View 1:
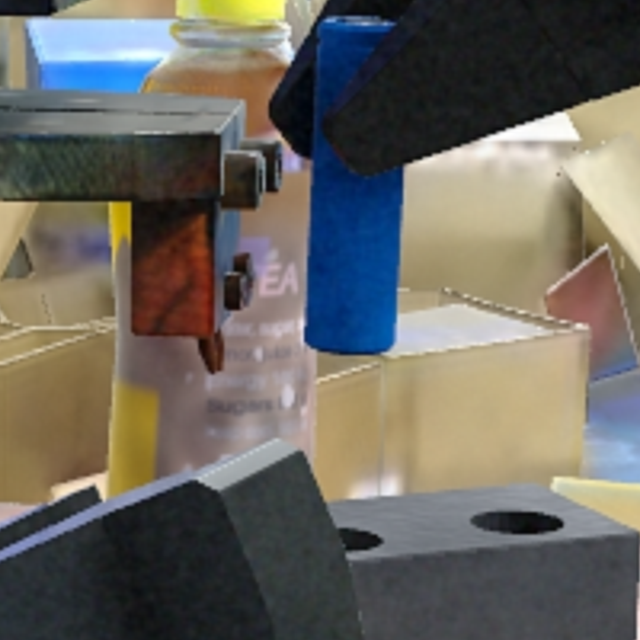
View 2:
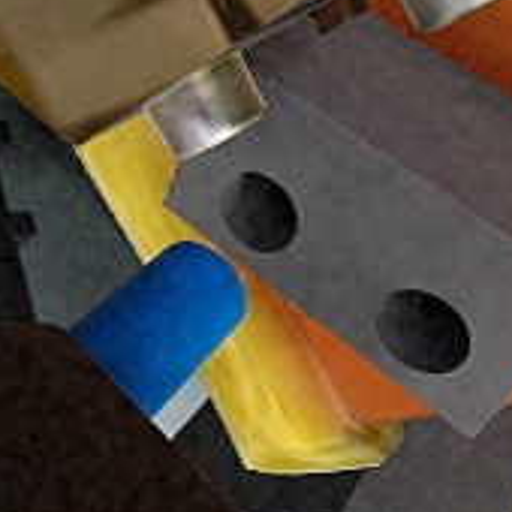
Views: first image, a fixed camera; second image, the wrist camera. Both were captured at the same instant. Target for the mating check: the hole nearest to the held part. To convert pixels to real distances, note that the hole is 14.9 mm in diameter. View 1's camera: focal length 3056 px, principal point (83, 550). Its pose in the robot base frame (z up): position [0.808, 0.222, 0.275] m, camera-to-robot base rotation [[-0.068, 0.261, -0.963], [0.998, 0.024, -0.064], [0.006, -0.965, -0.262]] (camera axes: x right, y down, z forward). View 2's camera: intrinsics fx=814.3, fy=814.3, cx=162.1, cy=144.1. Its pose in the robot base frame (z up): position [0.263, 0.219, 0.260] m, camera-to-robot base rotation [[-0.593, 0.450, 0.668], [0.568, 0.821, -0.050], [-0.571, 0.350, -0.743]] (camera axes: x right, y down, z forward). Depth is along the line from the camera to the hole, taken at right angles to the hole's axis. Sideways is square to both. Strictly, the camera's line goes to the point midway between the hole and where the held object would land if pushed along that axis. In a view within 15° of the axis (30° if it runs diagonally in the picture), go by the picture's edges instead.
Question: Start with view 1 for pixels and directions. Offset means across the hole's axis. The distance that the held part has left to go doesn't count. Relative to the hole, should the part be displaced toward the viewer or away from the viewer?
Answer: Toward the viewer

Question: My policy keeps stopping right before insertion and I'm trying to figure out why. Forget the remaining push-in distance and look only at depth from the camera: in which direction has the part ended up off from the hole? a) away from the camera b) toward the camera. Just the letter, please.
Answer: a

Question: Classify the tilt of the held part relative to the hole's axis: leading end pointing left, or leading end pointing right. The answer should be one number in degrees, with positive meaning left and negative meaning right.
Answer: 1

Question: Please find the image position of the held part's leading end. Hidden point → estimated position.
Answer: (349, 347)

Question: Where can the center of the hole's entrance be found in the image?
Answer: (334, 539)

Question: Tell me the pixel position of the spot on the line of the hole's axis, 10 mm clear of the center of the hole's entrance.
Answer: (336, 476)

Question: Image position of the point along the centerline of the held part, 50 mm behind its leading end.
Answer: (365, 21)

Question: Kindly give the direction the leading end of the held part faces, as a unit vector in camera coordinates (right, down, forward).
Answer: [-0.03, 0.96, 0.26]

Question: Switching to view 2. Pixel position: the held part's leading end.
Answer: (203, 284)

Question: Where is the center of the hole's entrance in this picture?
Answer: (257, 212)

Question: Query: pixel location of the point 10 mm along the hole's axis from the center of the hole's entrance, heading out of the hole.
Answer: (227, 238)

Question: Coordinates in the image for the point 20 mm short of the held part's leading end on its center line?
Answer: (115, 368)

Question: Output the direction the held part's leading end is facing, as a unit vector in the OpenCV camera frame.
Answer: [0.56, -0.37, 0.74]

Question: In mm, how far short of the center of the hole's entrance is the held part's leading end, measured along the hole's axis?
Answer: 28.6 mm

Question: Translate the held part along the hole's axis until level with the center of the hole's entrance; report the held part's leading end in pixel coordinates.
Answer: (297, 200)

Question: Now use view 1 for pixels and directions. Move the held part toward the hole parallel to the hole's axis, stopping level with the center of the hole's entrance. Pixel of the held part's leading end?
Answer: (343, 526)
